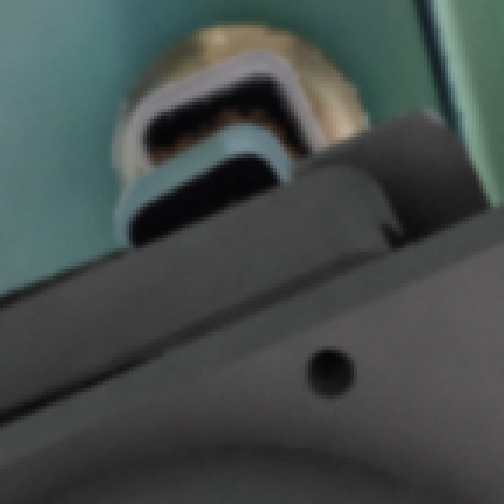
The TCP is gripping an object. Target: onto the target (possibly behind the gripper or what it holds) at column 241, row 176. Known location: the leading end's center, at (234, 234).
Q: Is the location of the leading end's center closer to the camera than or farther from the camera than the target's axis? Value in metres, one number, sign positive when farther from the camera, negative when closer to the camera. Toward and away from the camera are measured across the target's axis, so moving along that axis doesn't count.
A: 0.0118
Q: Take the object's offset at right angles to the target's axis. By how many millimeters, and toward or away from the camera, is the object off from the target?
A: 11.8 mm away from the camera.
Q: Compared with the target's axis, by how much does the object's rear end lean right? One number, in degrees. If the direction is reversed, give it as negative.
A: 1
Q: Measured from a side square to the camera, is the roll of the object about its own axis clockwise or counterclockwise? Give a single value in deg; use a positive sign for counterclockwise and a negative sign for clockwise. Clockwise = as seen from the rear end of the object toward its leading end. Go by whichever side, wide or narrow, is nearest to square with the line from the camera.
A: 26
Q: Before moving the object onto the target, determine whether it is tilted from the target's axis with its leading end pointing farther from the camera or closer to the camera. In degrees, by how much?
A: 1° closer
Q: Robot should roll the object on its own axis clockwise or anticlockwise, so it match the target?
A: clockwise
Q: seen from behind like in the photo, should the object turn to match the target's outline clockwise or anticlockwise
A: clockwise
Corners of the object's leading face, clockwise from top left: (104, 193), (258, 106), (360, 274), (210, 356)
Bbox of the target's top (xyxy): [139, 72, 342, 276]
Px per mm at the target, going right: 4.8
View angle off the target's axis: 26°
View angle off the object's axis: 31°
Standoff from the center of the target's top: 0.0017 m
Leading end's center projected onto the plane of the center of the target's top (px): (234, 230)
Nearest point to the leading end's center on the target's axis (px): (241, 180)
